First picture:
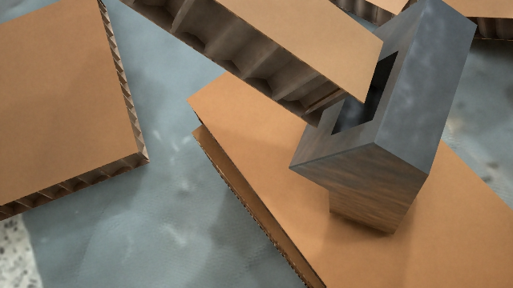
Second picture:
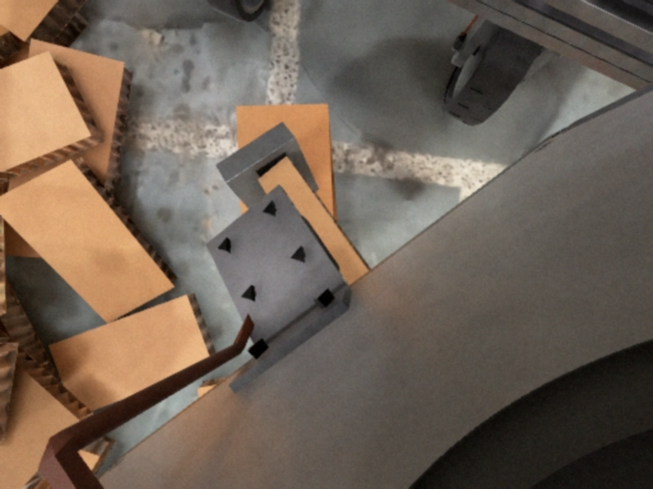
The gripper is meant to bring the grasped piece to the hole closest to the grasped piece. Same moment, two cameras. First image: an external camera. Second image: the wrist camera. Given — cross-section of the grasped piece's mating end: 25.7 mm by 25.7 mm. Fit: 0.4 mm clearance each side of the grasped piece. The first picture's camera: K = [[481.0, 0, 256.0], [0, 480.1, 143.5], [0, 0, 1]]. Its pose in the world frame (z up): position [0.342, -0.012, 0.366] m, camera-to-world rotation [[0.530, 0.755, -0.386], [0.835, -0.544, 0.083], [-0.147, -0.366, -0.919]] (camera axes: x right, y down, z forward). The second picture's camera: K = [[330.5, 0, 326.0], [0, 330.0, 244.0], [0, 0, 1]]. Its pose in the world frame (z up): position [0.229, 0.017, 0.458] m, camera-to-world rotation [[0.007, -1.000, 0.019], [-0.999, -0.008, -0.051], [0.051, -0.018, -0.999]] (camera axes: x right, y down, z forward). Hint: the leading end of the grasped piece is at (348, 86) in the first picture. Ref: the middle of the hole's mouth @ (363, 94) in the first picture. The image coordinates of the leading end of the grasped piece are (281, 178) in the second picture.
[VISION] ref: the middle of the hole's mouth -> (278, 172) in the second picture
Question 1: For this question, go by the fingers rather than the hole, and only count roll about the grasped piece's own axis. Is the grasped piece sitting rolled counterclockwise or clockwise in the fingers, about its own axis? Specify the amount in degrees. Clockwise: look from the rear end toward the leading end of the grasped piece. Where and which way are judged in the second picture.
0°
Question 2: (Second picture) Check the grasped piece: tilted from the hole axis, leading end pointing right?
yes
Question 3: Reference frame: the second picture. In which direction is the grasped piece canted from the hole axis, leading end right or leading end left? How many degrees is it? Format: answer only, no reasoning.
right, 2°
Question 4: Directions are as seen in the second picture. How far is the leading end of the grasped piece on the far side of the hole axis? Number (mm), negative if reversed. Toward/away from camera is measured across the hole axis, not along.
0.3
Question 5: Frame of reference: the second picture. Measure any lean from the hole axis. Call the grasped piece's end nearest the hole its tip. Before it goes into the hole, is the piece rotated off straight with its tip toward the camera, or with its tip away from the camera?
It's rotated with its tip away from the camera.
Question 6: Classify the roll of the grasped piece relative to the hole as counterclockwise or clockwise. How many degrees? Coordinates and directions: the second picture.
counterclockwise, 9°
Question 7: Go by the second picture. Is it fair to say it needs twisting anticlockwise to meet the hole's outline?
No
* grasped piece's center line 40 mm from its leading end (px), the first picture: (251, 18)
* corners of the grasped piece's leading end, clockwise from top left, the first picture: (336, 73), (383, 41), (364, 103), (316, 128)
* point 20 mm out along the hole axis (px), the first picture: (314, 65)
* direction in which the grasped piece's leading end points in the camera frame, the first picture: [0.82, 0.50, 0.28]
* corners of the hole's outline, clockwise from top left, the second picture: (255, 171), (287, 150), (299, 174), (270, 193)
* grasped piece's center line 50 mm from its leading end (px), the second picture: (312, 223)
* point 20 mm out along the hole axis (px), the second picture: (290, 190)
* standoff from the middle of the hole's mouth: 5.8 mm
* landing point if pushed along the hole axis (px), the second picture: (278, 173)
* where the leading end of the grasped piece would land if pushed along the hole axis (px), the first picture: (362, 95)
